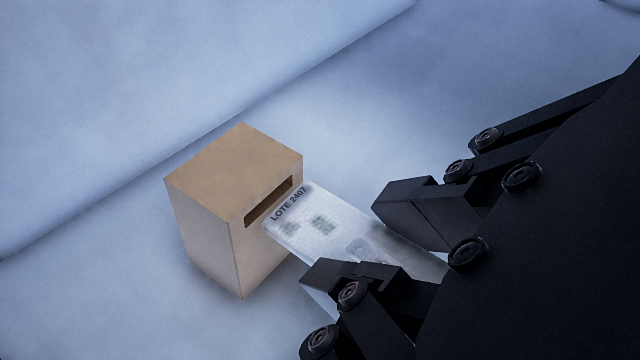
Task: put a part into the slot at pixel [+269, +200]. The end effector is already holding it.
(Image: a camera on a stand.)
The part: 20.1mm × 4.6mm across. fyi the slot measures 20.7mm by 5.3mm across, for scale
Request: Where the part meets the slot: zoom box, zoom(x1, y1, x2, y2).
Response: zoom(190, 90, 410, 310)
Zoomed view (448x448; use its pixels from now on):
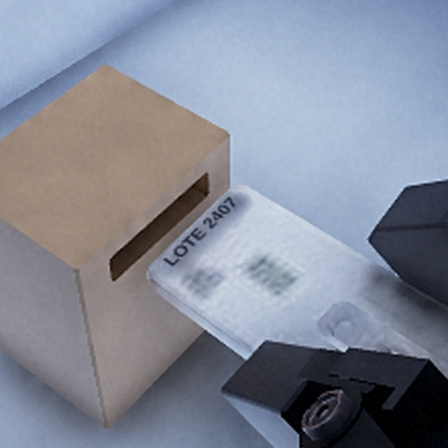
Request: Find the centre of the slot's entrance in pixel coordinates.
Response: (161, 225)
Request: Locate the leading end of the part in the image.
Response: (194, 233)
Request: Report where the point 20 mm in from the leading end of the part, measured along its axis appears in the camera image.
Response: (295, 300)
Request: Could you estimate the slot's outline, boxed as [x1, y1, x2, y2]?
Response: [108, 170, 209, 283]
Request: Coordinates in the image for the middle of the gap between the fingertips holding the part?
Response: (348, 330)
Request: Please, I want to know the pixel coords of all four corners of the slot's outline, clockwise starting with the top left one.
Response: (108, 259), (208, 170), (209, 194), (112, 283)
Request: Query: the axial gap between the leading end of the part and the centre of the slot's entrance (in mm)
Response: 1.8
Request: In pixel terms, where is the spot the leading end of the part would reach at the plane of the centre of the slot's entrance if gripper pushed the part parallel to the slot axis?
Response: (184, 227)
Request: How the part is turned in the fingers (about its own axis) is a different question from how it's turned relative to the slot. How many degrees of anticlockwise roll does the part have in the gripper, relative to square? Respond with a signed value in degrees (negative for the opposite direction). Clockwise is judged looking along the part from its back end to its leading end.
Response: -1.0
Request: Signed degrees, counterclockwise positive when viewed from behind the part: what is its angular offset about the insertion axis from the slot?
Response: +10.5
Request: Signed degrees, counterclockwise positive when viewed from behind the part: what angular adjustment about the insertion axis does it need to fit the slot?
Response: -10.5
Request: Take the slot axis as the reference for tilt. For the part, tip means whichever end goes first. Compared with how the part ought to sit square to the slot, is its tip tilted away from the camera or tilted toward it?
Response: Away from the camera
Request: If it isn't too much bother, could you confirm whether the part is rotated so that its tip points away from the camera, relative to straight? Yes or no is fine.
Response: Yes
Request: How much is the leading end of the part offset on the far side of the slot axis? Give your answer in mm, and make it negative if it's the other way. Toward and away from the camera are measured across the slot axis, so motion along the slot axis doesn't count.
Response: 6.6
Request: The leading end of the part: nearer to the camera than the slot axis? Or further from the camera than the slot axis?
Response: Further
